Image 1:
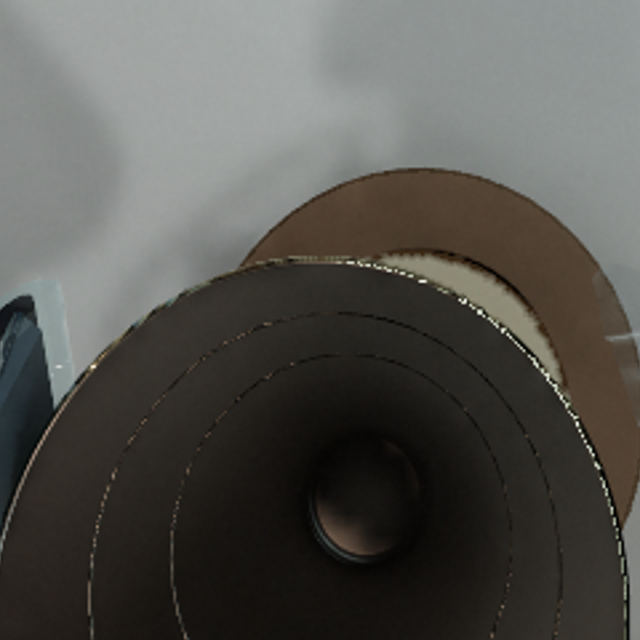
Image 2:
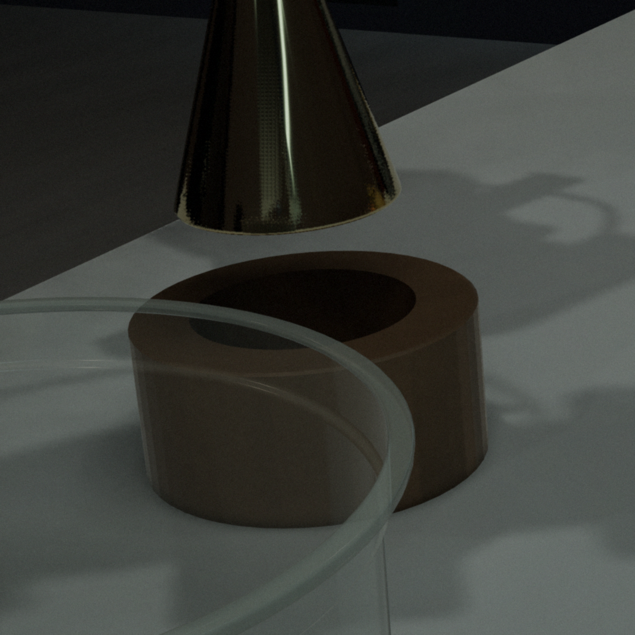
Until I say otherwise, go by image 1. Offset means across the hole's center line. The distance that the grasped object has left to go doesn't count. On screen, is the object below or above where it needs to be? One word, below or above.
below
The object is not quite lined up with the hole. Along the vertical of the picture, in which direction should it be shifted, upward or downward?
Upward
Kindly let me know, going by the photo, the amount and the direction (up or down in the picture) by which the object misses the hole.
Down, 0.8 mm
